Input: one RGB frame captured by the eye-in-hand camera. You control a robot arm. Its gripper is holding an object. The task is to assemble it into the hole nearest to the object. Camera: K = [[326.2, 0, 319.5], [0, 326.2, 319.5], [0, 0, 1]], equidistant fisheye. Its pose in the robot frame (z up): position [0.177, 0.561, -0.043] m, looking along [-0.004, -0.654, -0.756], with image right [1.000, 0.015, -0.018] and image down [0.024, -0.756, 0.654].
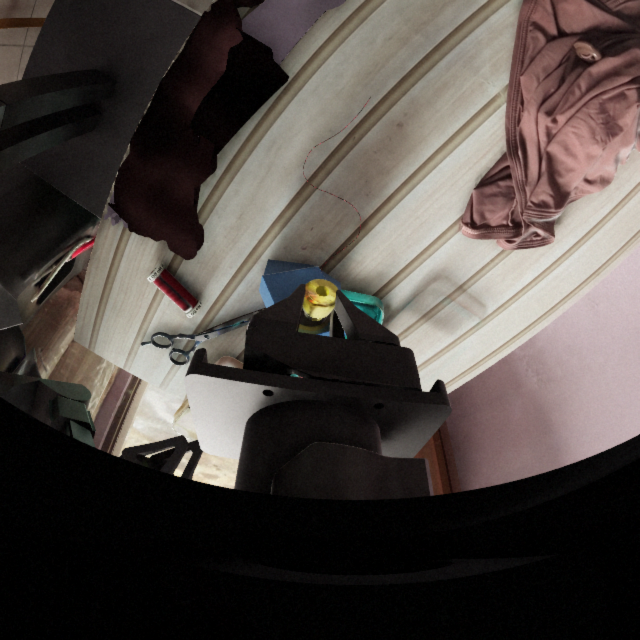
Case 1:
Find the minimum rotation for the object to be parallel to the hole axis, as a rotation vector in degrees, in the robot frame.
[1, 0, -1]
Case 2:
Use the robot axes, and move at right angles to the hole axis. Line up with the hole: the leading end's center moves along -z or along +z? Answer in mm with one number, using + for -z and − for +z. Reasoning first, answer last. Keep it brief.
Move right ≈ -4.4 mm, along [0.93, -0.30, 0.21]
Move farther from the camera ≈ 3.5 mm, along [0.27, 0.16, -0.95]
z: -4.4 × 0.21 + 3.5 × -0.95 = -4.2 mm
Answer: 4.2
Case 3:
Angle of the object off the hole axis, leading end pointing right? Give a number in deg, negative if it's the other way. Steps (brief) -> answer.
Leading end at (314, 313)
20 mm back along its center line: (321, 294)
If it were straight, that would be at (322, 294)
The difference has a component of 0.9 px left
At about 1.63 px/mm, that's 0.9 / 1.63 = 0.6 mm
Its back end leans asin(0.6 / 20) = 2° that way, so its leading end points right
Answer: 2
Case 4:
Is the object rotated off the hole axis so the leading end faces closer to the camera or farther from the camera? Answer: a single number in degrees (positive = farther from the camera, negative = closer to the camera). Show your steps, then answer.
If it were straight, the object would be seen about 39° from end-on
It's seen about 39° from end-on
Its back end leans 39 - 39 = 0°
Answer: 0
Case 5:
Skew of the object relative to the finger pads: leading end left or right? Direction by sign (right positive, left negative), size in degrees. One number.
-5
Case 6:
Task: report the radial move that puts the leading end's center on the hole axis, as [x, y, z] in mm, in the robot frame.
[-3.1, 1.9, -4.3]
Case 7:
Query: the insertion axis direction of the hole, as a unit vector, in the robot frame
[-0.25, -0.94, -0.23]
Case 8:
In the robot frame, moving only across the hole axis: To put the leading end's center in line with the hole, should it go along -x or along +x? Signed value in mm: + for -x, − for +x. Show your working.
Move right ≈ -4.4 mm, along [0.93, -0.30, 0.21]
Move farther from the camera ≈ 3.5 mm, along [0.27, 0.16, -0.95]
x: -4.4 × 0.93 + 3.5 × 0.27 = -3.1 mm
Answer: 3.1
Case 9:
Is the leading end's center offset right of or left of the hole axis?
Right
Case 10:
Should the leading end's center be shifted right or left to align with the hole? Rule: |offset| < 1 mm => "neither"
Left
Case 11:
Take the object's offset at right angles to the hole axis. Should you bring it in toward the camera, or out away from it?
Out away from it
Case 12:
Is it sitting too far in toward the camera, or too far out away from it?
Too far in toward the camera
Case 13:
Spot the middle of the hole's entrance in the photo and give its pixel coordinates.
(308, 310)
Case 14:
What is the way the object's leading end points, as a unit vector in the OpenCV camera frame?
[-0.24, 0.57, 0.79]
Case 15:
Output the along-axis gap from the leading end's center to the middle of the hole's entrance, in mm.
3.9 mm
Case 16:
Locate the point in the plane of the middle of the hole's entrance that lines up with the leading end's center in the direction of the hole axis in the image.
(312, 316)
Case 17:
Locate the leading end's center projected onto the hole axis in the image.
(309, 306)
